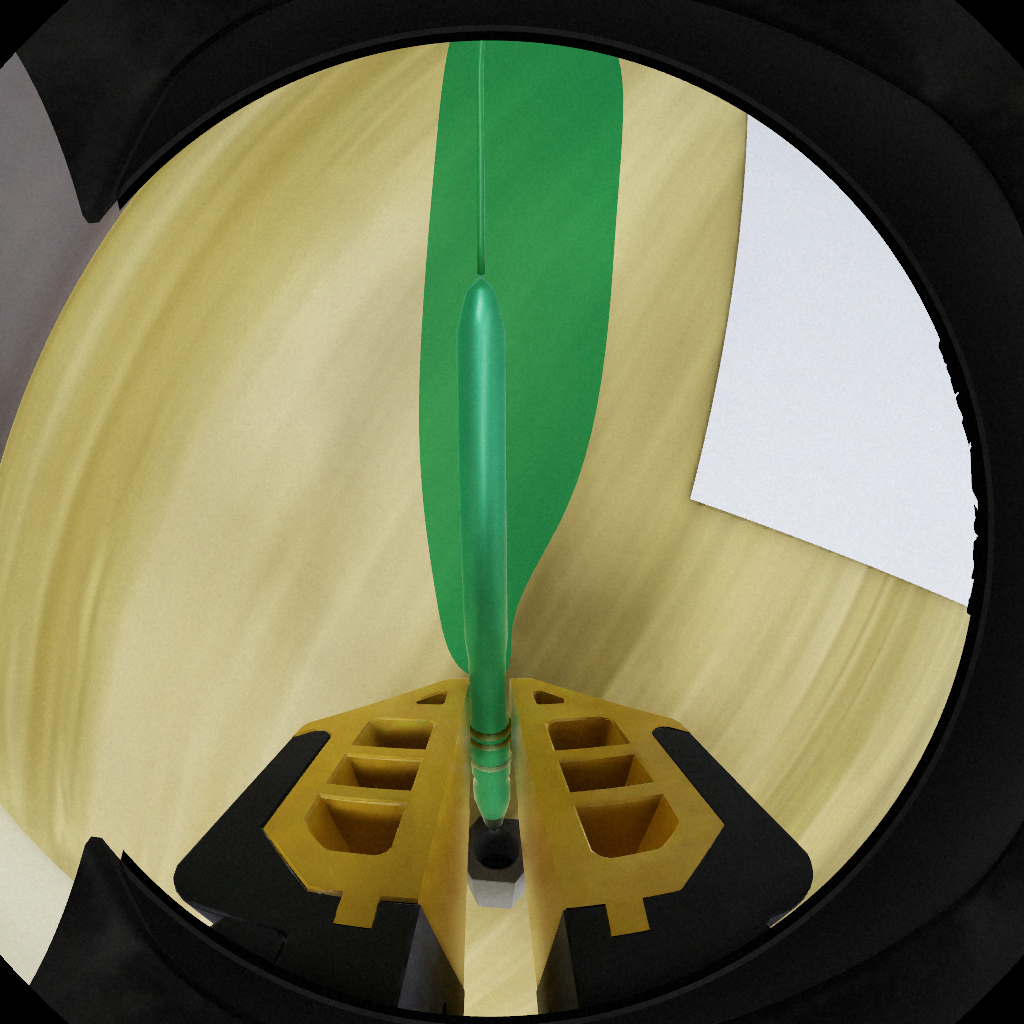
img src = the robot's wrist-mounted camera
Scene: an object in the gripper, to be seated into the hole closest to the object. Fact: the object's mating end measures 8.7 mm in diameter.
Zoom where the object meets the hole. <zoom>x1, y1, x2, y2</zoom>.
<zoom>430, 740, 590, 900</zoom>
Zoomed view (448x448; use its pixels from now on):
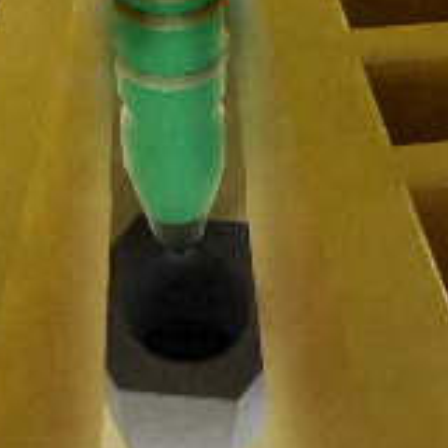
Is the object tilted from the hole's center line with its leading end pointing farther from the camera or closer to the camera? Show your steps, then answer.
Leading end at (179, 249)
30 mm back along its center line: (169, 45)
If it were straight, that would be at (175, 130)
The difference has a component of 91.6 px farther from the camera
At about 11.15 px/mm, that's 91.6 / 11.15 = 8.2 mm
Its tail end leans asin(8.2 / 30) = 16° that way, so its leading end points closer to the camera
Final answer: Closer
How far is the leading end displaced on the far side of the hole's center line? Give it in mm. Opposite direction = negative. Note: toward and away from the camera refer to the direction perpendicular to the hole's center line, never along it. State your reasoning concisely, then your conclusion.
Leading end at (179, 249), hole at (186, 305)
Gap along the axis ≈ 6.3 mm
Pushed straight in, it lands at (179, 268)
Its miss has a component of 37.1 px farther from the camera
Scale that way ≈ 9.13 px/mm
Offset = 37.1 / 9.13 = 4.1 mm
Final answer: 4.1
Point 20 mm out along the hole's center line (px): (186, 244)
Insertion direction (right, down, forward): [-0.02, 0.84, 0.54]
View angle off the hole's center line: 16°
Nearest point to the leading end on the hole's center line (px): (186, 287)
